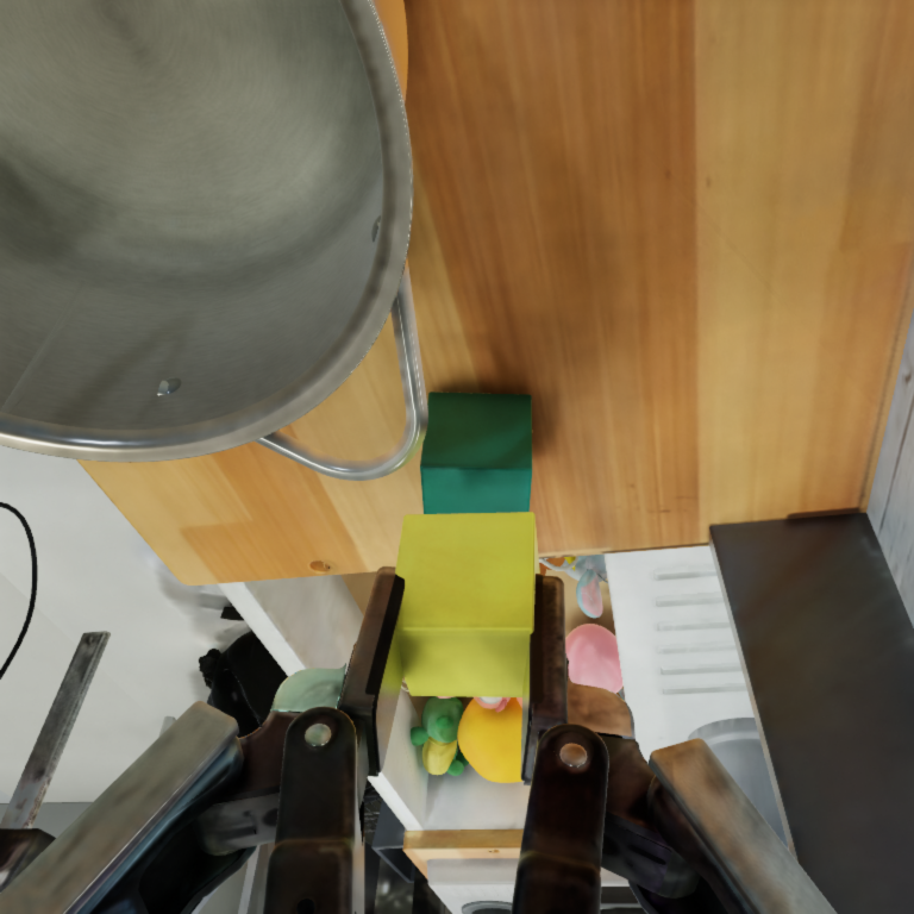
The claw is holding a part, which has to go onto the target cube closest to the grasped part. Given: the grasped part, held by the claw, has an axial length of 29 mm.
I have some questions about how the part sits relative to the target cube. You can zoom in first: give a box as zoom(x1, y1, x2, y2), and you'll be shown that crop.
zoom(220, 210, 730, 720)
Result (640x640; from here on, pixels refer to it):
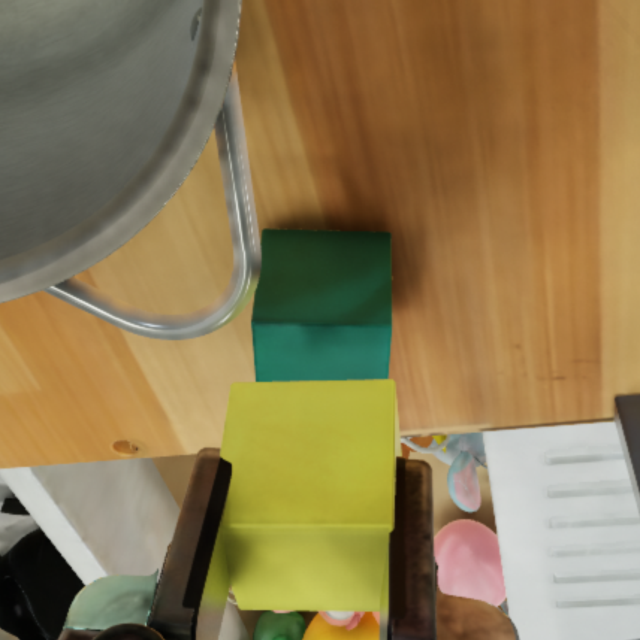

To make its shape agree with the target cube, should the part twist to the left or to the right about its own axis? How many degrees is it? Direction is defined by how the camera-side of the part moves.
right, 6°

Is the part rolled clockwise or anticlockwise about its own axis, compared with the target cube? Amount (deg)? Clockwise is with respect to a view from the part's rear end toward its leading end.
anticlockwise, 6°

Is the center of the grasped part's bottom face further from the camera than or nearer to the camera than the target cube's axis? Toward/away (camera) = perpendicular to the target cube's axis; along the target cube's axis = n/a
nearer

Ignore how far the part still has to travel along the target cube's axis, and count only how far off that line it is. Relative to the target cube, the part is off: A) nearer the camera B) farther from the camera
A

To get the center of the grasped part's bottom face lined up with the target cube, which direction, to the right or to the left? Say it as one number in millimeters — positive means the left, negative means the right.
0.5

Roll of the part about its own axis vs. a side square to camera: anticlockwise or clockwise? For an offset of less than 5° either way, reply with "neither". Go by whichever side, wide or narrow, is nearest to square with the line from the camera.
anticlockwise
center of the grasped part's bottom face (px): (320, 428)
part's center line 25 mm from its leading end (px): (311, 549)
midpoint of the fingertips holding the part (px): (312, 482)
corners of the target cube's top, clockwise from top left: (249, 321), (393, 326), (386, 412), (256, 408)
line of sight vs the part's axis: 54°
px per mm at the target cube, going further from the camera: 2.9
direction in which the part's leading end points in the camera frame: [0.08, -0.73, 0.67]
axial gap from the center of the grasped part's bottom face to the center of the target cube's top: 28.6 mm
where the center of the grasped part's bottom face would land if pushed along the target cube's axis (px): (326, 313)
